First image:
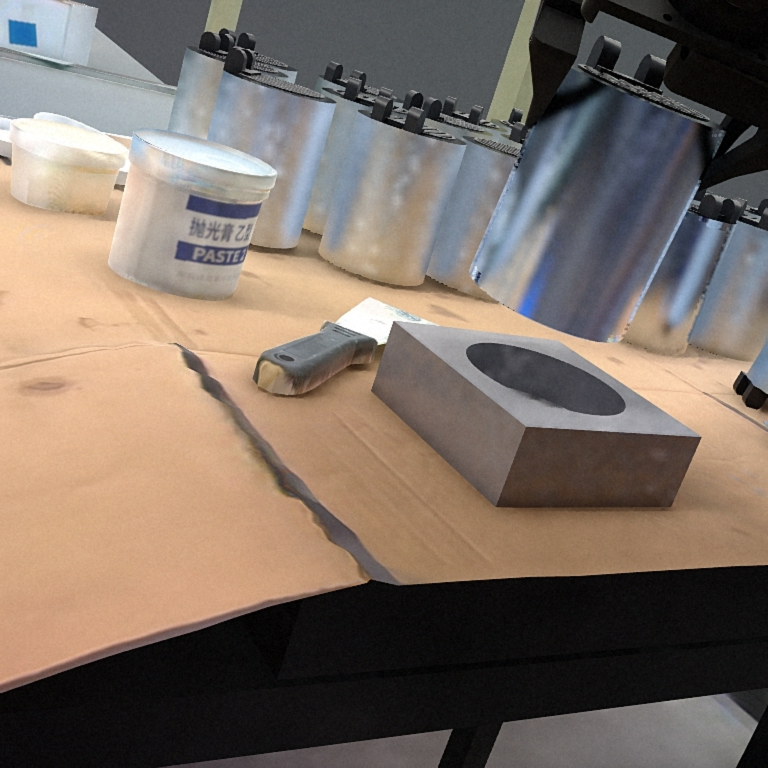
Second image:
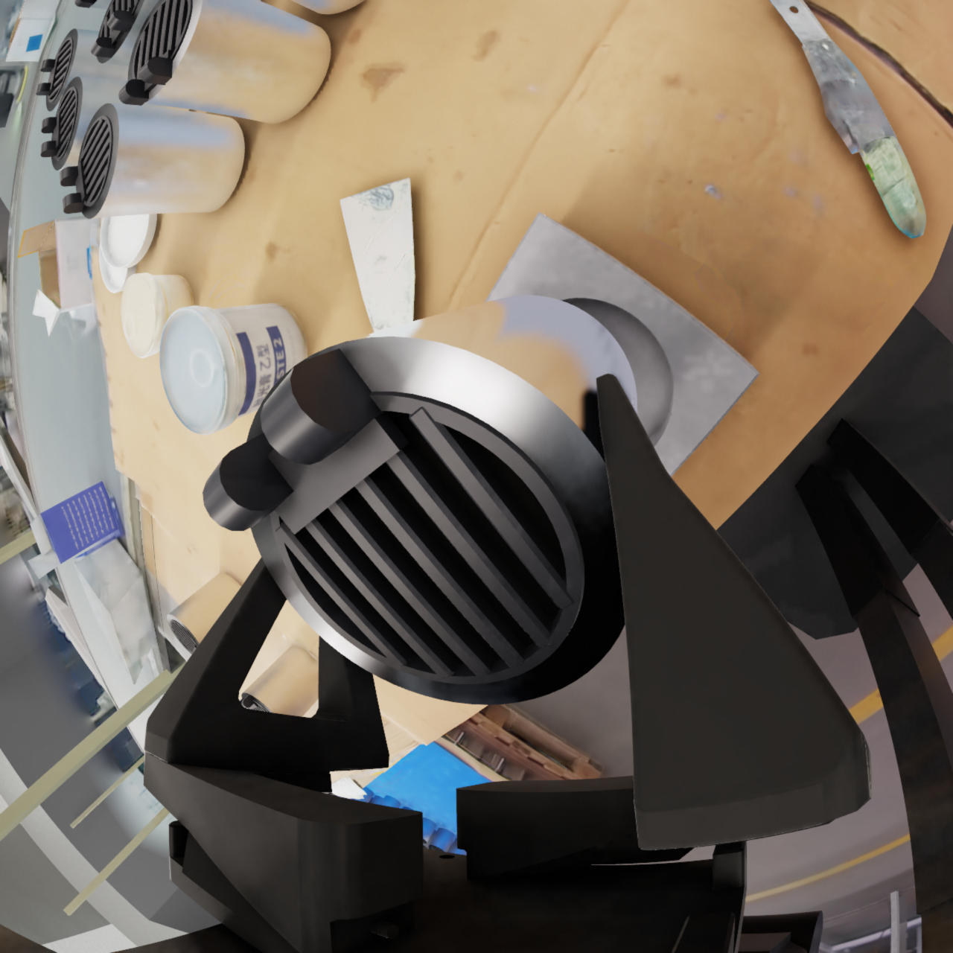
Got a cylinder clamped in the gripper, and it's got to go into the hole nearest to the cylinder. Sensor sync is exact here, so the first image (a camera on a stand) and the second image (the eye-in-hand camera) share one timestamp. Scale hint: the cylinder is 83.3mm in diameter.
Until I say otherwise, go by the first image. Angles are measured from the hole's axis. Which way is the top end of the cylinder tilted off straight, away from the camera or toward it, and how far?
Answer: Toward the camera, 2 degrees
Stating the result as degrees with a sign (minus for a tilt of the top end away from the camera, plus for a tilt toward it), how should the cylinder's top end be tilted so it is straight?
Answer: -2°
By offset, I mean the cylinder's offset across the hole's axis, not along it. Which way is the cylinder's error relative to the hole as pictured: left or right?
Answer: Left
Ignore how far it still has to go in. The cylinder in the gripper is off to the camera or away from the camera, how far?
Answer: Away from the camera, 5.4 mm.
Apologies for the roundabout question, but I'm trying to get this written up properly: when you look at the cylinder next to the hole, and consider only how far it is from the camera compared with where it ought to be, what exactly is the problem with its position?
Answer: It's too far from the camera
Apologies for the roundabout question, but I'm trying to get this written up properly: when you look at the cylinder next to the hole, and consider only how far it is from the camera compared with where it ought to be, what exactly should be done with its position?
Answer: Move it closer to the camera
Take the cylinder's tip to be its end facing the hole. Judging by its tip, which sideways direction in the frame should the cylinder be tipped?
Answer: Right
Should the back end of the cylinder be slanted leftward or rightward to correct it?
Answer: It should be slanted leftward.
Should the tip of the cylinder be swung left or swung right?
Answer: It should be swung right.
